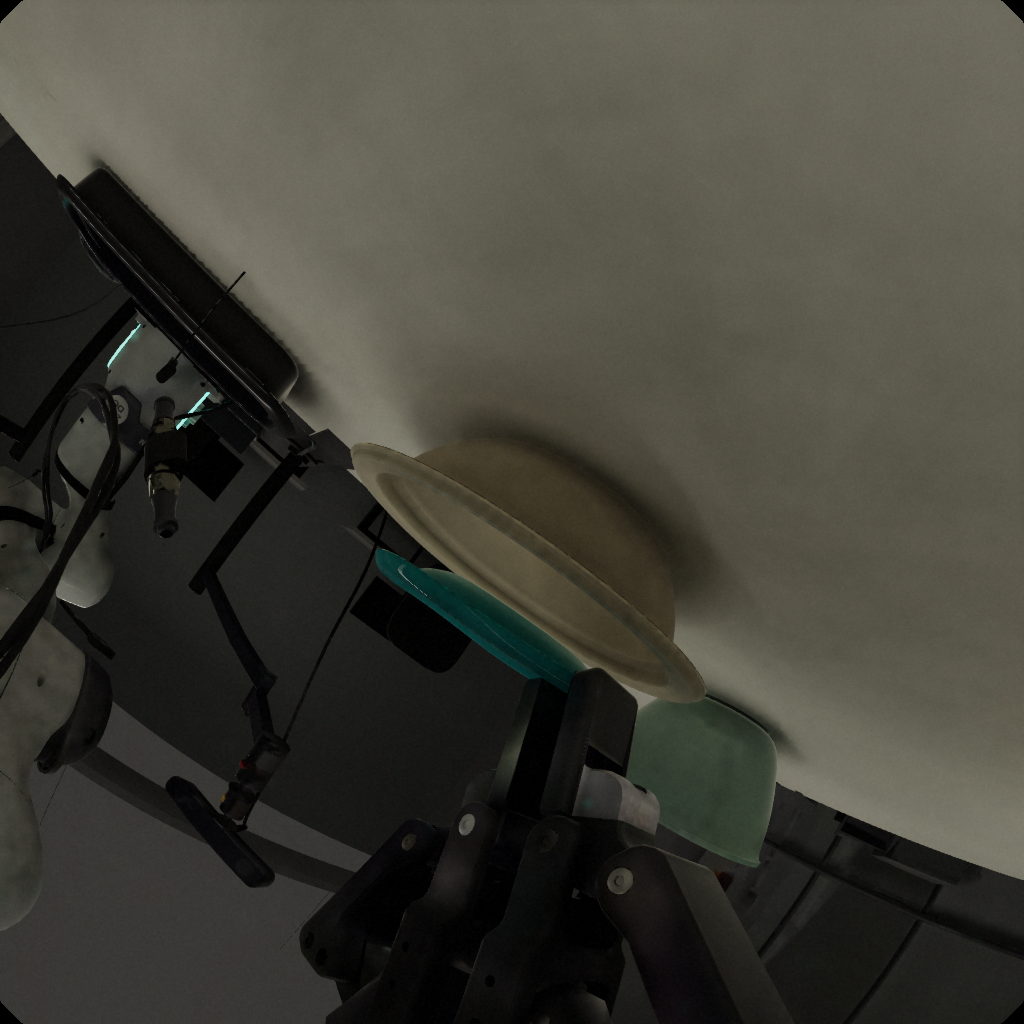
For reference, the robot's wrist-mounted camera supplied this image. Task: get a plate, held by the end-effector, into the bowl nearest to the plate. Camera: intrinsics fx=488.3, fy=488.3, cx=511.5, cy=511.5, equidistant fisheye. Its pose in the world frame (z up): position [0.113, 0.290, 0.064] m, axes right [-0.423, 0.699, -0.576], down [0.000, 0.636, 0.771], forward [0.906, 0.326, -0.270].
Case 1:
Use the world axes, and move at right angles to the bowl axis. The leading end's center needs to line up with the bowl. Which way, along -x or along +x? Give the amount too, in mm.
21.9 mm +x
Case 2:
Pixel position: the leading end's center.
x=517, y=621
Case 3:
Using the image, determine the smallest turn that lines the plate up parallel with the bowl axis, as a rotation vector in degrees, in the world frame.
[0, 0, 0]
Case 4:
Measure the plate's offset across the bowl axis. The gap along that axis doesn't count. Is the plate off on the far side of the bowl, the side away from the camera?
No
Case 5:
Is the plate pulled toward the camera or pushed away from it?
pulled
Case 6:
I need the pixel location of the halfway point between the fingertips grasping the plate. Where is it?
x=585, y=689
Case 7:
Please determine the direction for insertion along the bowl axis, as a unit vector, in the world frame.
[0.00, 0.00, -1.00]
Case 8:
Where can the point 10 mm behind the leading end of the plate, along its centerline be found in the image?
x=499, y=645
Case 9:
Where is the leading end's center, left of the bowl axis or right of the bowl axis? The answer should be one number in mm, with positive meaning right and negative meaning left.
8.6
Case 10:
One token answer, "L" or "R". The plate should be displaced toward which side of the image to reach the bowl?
L
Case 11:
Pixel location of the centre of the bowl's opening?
x=510, y=590
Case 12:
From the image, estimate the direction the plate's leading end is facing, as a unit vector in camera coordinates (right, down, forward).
[0.58, -0.77, 0.27]
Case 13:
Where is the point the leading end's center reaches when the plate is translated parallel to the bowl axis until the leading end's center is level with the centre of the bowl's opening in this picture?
x=534, y=597
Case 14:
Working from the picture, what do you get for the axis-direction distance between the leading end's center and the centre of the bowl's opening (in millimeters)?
10.3
